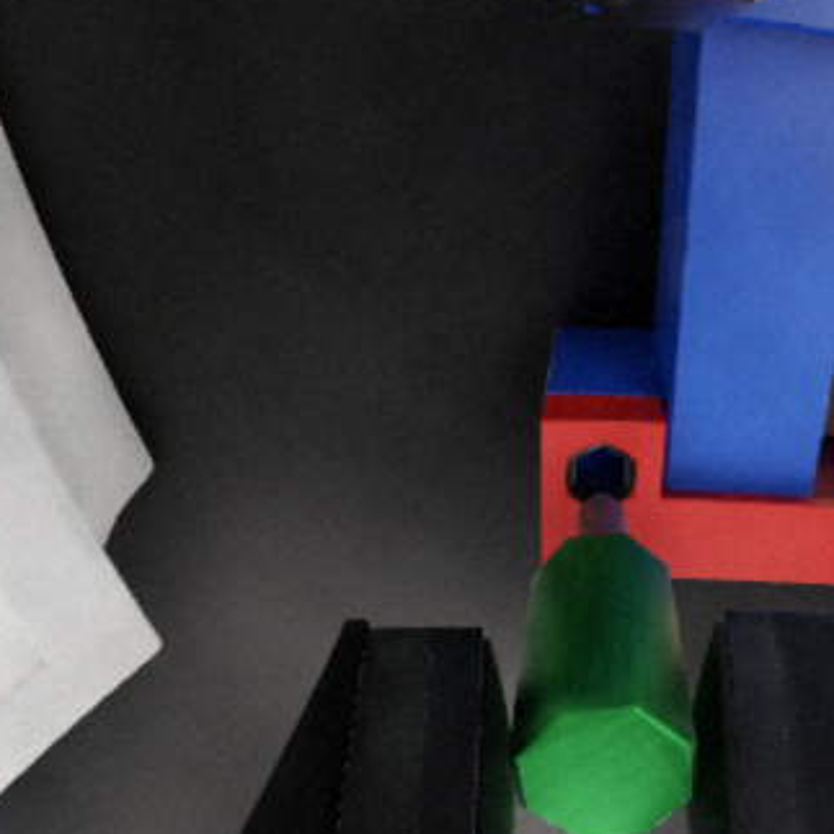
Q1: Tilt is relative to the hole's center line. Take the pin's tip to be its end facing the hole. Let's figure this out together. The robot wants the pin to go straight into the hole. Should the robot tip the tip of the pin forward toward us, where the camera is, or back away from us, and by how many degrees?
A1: Forward toward us, 5 degrees.
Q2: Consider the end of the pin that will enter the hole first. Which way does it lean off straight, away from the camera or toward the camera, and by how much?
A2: Away from the camera, 5°
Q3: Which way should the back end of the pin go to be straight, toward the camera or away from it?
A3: Away from the camera, by 5°.
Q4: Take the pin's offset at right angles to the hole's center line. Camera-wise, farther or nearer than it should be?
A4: Farther
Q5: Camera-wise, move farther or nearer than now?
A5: Nearer
